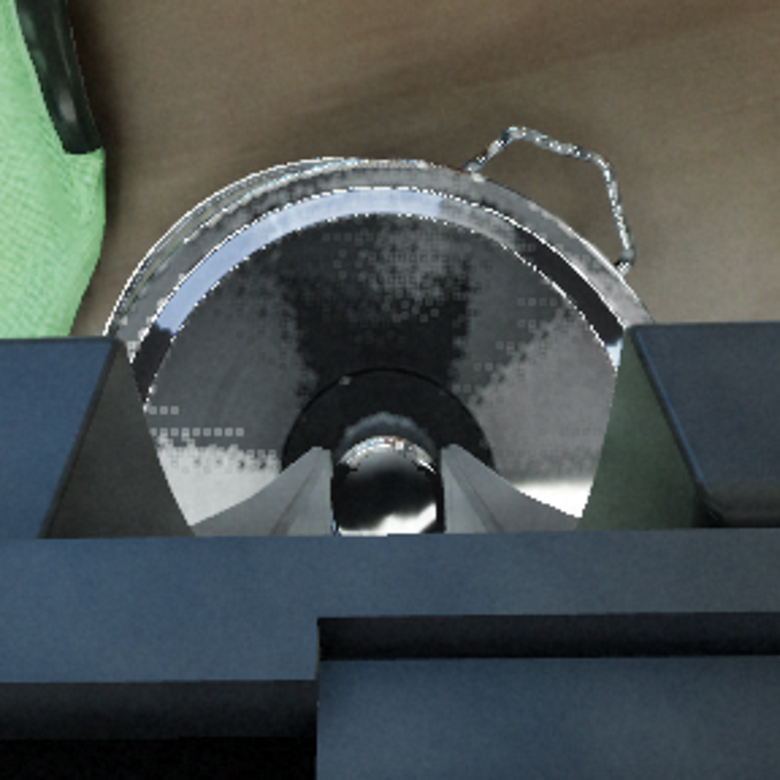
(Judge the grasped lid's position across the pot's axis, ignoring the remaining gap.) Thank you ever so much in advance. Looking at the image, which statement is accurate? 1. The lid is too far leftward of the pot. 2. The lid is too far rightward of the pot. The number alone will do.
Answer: 2
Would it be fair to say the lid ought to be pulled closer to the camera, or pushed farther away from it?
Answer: pushed
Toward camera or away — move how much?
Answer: 2.0 mm away from the camera.
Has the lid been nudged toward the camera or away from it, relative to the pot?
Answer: Toward it
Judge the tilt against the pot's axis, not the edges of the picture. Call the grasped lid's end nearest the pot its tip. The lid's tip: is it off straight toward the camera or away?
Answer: Away, by 6°.
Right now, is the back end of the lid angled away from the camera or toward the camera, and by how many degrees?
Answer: Toward the camera, 6 degrees
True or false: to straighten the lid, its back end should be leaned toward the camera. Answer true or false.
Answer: false
